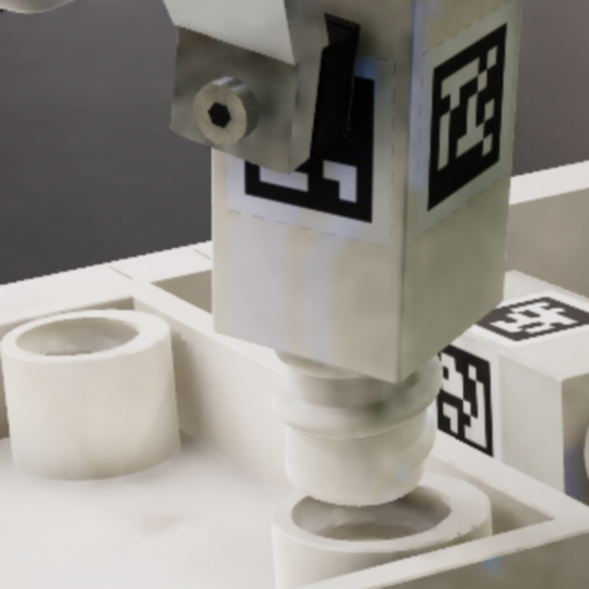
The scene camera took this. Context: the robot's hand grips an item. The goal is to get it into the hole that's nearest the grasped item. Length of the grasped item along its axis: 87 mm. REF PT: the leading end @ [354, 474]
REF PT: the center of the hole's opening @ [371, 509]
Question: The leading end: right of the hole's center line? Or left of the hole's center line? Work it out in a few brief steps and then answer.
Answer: Leading end at [354, 474], hole at [371, 509]
Gap along the axis ≈ 7.1 mm
Pushed straight in, it lands at [357, 519]
Its miss has a component of 14.9 px left
Scale that way ≈ 6.82 px/mm
Offset = 14.9 / 6.82 = 2.2 mm
=> Left

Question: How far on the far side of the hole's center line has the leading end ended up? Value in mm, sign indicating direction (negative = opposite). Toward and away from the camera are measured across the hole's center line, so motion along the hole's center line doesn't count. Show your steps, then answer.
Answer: Leading end at [354, 474], hole at [371, 509]
Gap along the axis ≈ 7.1 mm
Pushed straight in, it lands at [357, 519]
Its miss has a component of 9.7 px towards the camera
Scale that way ≈ 2.49 px/mm
Offset = 9.7 / 2.49 = 3.9 mm
=> -3.9

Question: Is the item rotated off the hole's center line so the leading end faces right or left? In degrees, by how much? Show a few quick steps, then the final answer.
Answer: Leading end at [354, 474]
50 mm back along its center line: [363, 155]
If it were straight, that would be at [334, 138]
The difference has a component of 28.2 px right
At about 7.37 px/mm, that's 28.2 / 7.37 = 3.8 mm
Its back end leans asin(3.8 / 50) = 4° that way, so its leading end points left
=> 4° left

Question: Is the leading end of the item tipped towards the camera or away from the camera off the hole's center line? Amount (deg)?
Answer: 10° away
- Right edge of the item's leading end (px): [423, 475]
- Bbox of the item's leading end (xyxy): [285, 441, 423, 509]
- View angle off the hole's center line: 68°
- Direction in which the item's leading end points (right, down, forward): [0.05, 0.85, 0.52]
